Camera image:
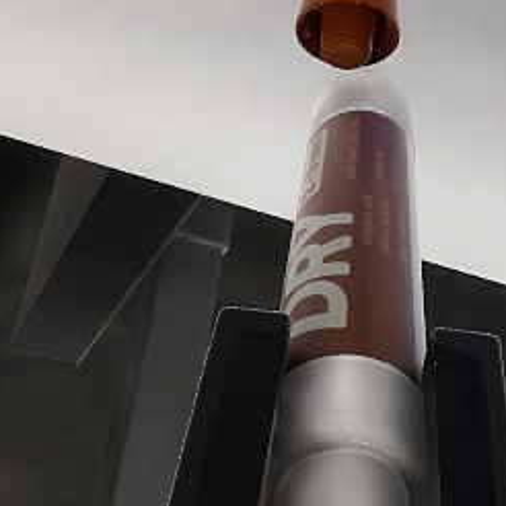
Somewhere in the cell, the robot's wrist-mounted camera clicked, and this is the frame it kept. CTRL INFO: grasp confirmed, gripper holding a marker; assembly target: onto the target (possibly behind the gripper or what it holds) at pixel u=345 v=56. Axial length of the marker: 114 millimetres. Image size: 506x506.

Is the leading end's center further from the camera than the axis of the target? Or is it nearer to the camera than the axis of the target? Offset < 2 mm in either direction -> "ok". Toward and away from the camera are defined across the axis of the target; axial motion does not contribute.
Further
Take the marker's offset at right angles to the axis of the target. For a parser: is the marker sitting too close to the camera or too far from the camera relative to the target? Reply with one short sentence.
It is too far from the camera.
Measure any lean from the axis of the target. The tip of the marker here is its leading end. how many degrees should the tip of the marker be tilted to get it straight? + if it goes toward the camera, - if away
+31°
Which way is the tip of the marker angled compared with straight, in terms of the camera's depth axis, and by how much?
Away from the camera, 31°
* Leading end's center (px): [362, 118]
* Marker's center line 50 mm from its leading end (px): [354, 266]
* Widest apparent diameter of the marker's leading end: 100 px
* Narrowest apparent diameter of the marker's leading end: 92 px
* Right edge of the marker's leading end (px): [412, 122]
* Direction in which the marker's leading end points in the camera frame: [-0.03, -0.43, 0.90]
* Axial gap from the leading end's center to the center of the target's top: 10.4 mm
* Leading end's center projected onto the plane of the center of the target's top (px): [366, 72]
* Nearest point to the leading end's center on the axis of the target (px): [341, 102]
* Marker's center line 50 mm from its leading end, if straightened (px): [342, 388]
